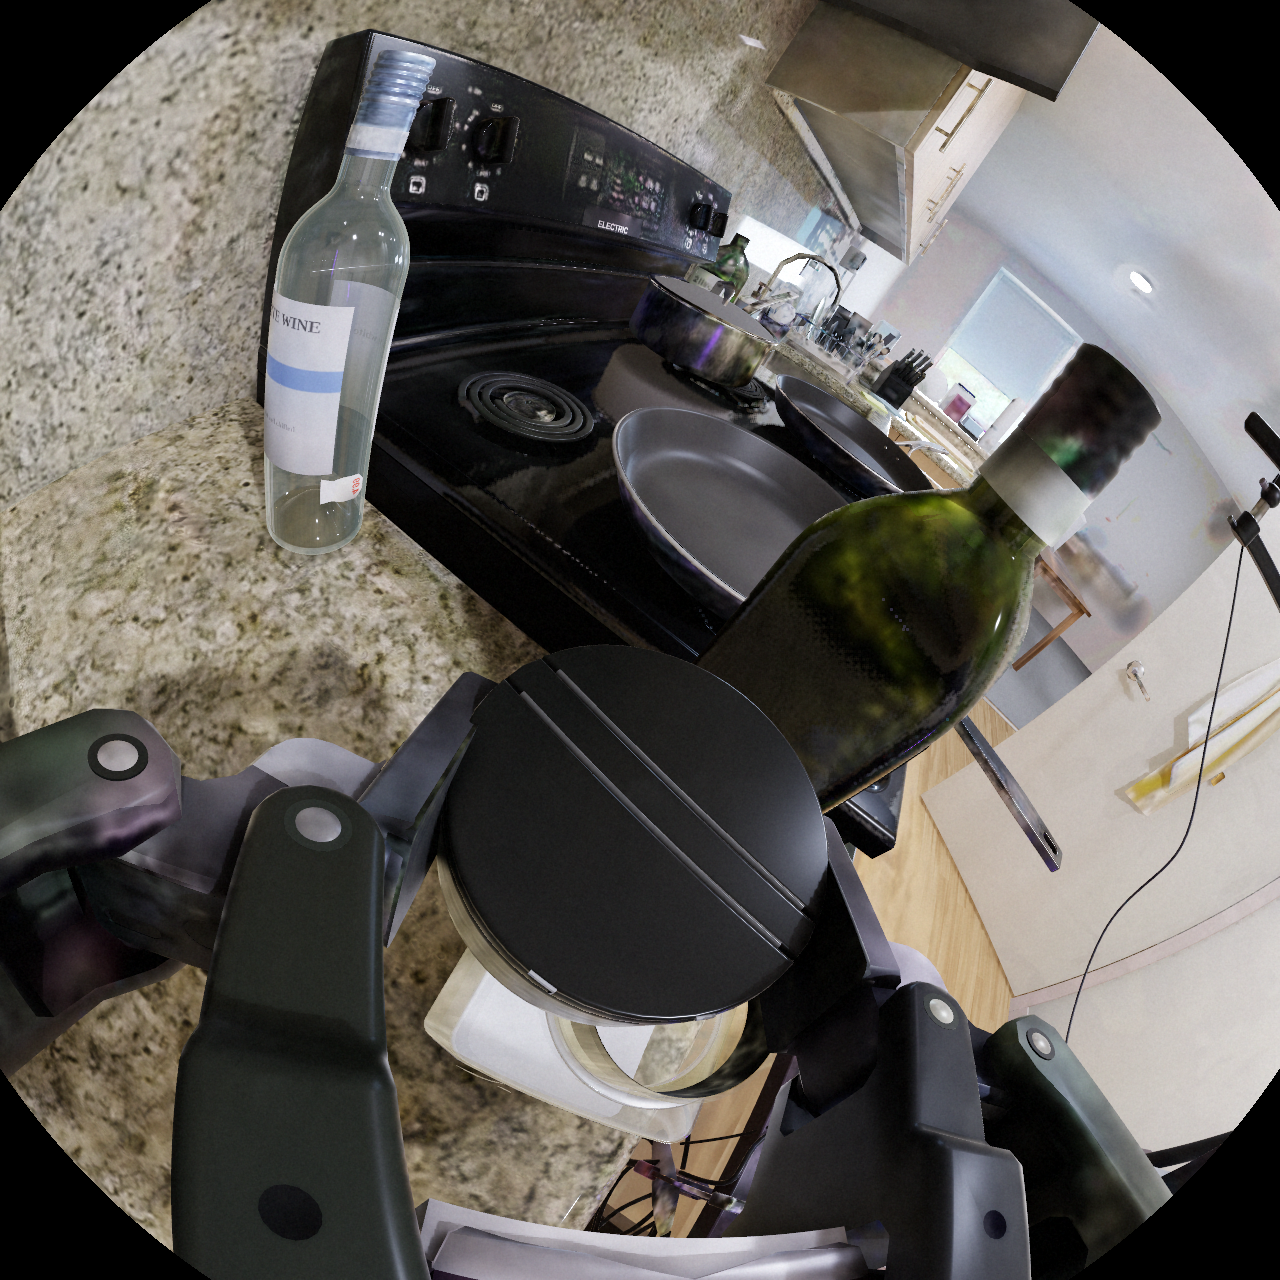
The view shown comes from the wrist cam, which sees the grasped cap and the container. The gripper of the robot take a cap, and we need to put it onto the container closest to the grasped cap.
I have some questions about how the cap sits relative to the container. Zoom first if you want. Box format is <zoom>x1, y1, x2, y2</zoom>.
<zoom>190, 570, 900, 1280</zoom>
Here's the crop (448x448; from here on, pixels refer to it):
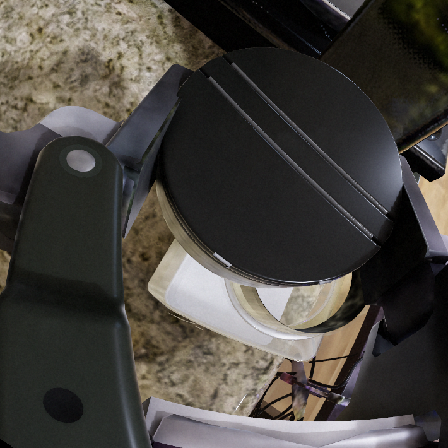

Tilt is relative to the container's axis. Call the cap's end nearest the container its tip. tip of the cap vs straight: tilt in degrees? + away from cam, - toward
+2°

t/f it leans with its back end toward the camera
true
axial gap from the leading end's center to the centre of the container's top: 28 mm
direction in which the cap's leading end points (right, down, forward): [-0.37, 0.63, 0.68]
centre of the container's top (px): (320, 267)
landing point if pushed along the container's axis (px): (234, 202)
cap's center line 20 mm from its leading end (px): (299, 149)
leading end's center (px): (267, 179)

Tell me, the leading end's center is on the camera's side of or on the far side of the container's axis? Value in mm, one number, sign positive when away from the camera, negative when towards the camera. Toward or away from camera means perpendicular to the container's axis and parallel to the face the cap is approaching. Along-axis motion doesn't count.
-22

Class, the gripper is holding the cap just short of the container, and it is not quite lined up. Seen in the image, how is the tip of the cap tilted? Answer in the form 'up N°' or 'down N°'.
down 2°
